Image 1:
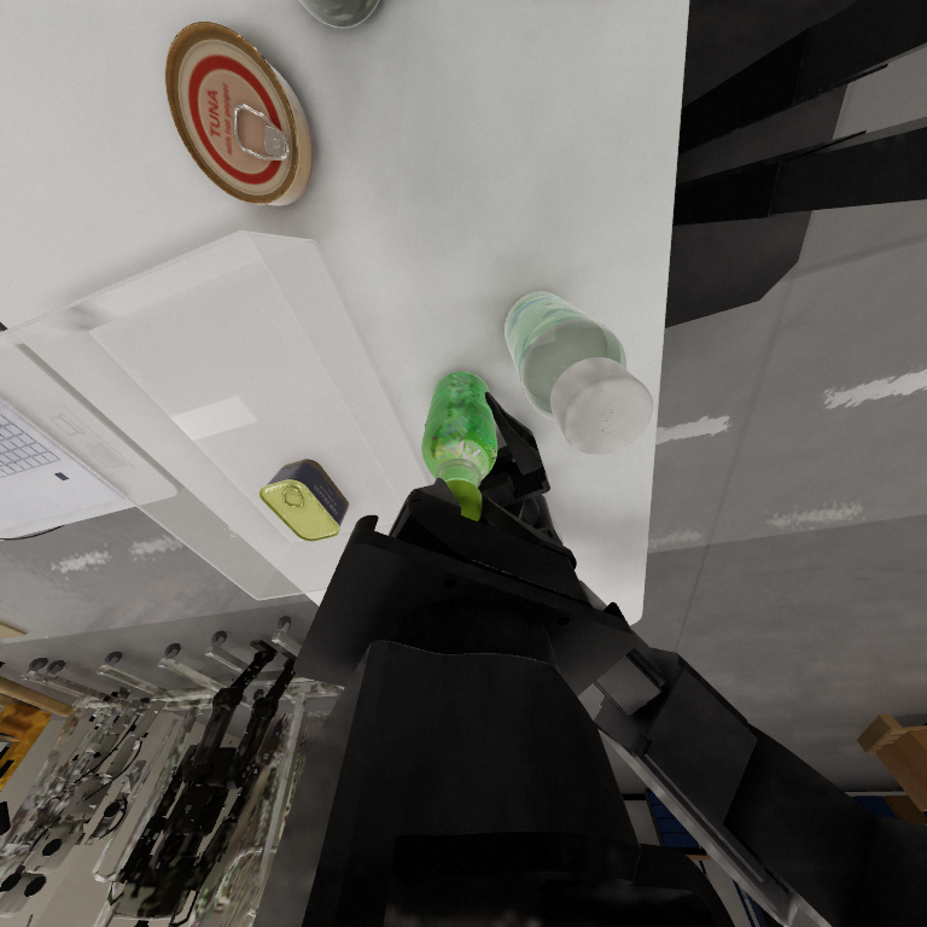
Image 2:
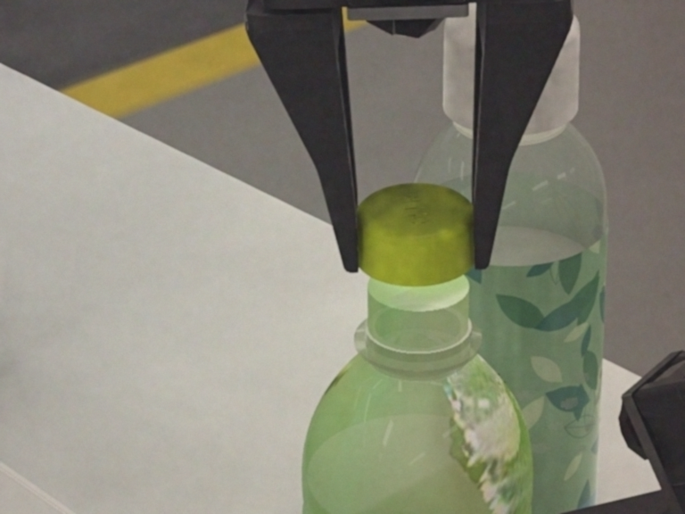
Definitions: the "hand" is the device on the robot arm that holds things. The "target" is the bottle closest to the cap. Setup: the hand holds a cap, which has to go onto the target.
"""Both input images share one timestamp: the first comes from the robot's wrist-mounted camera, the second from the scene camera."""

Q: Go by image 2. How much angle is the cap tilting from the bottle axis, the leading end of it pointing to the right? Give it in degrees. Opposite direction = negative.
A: 0.7
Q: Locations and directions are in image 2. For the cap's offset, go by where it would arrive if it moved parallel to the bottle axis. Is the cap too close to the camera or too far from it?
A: Too far
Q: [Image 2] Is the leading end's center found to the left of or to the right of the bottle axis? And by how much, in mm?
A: Left, 0.5 mm
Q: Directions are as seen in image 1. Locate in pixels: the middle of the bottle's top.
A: (457, 492)
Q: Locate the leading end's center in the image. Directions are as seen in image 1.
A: (458, 498)
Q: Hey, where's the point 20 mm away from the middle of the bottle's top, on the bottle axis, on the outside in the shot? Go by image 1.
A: (456, 515)
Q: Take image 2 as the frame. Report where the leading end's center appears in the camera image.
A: (416, 256)
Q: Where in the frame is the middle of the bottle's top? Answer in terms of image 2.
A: (418, 285)
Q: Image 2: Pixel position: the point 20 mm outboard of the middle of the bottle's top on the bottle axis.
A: (418, 215)
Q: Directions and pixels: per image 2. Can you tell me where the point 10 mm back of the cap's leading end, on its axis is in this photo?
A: (415, 221)
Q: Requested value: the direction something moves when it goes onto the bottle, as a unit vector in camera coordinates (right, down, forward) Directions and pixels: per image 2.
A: [0.02, 0.87, 0.49]
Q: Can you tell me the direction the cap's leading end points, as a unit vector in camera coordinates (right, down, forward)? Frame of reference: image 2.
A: [0.03, 0.87, 0.49]
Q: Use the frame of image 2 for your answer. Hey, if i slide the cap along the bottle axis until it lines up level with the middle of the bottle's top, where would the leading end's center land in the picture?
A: (416, 281)
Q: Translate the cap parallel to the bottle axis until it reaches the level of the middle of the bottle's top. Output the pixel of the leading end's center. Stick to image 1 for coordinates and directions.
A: (458, 490)
